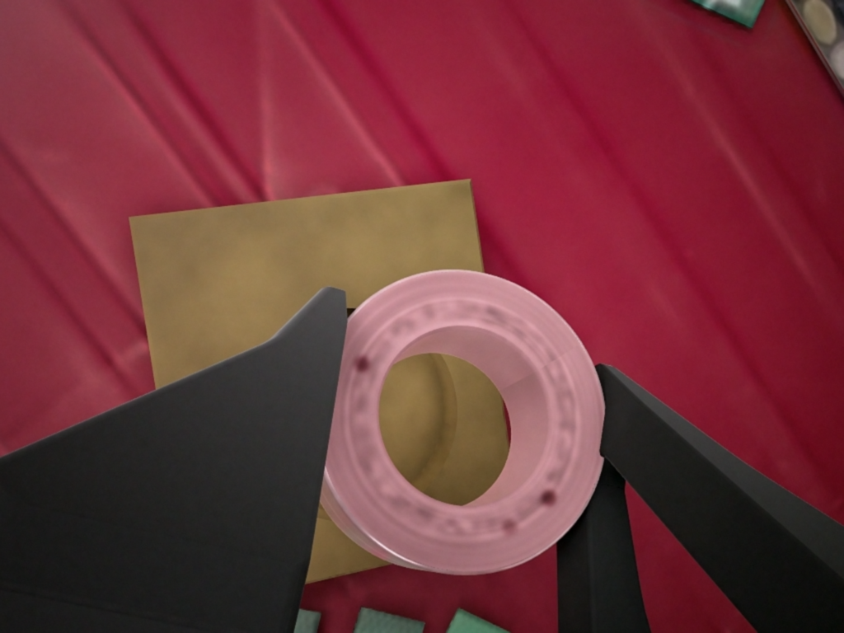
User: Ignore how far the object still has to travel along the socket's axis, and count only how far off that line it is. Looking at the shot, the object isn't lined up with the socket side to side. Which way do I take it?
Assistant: Left

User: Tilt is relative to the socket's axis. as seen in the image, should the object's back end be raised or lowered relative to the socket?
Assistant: it should be lowered.

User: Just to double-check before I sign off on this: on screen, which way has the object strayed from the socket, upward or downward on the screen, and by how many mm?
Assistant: Upward, 2 mm
